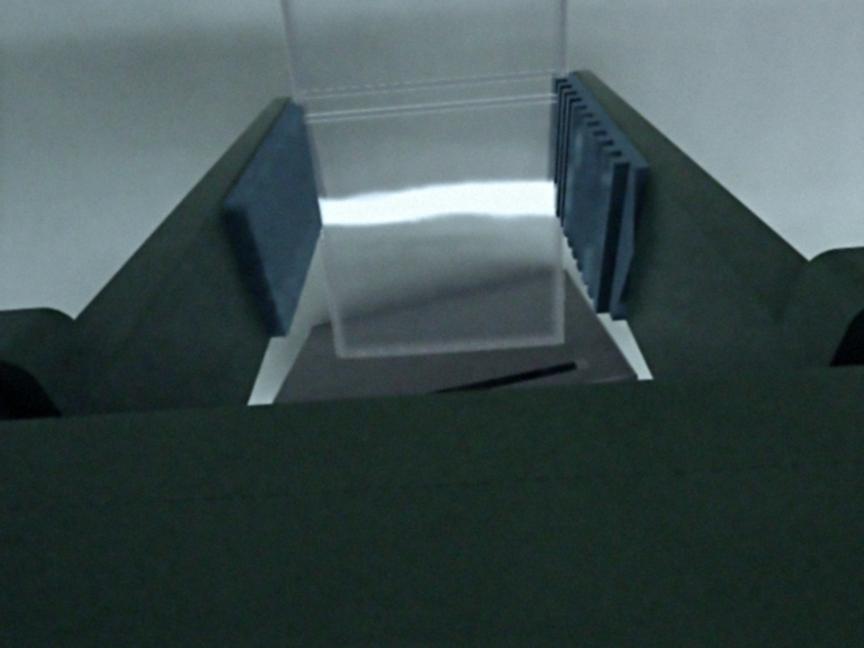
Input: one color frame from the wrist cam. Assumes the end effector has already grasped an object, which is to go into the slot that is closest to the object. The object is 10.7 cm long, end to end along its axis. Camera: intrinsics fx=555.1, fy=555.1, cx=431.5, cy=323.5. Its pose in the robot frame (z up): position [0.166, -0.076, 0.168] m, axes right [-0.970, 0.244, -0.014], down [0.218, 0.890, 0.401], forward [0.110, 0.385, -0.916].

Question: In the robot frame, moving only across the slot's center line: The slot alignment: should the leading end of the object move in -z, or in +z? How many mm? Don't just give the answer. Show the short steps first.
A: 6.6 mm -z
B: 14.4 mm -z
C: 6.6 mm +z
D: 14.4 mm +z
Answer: Move right ≈ -0.6 mm, along [-0.99, 0.00, -0.10]
Move away from the camera ≈ -6.6 mm, along [0.10, 0.00, -0.99]
z: -0.6 × -0.1 + -6.6 × -0.99 = 6.6 mm
So: C
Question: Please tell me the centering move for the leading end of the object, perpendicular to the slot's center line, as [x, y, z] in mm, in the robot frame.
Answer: [-0.1, 0.0, 6.7]
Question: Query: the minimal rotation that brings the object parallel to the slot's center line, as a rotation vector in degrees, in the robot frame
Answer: [1, 0, 10]
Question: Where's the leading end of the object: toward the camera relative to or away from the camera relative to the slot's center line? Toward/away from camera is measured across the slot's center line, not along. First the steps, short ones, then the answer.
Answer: Leading end at (449, 351), slot at (457, 391)
Gap along the axis ≈ 6.8 mm
Pushed straight in, it lands at (456, 376)
Its miss has a component of 14.5 px away from the camera
Scale that way ≈ 2.18 px/mm
Offset = 14.5 / 2.18 = 6.7 mm
So: away
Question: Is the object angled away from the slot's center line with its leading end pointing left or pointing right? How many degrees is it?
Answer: left, 9°
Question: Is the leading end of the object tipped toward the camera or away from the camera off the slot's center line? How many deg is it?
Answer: away, 2°
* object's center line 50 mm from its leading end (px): (432, 117)
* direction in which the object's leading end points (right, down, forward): [0.08, 0.91, 0.42]
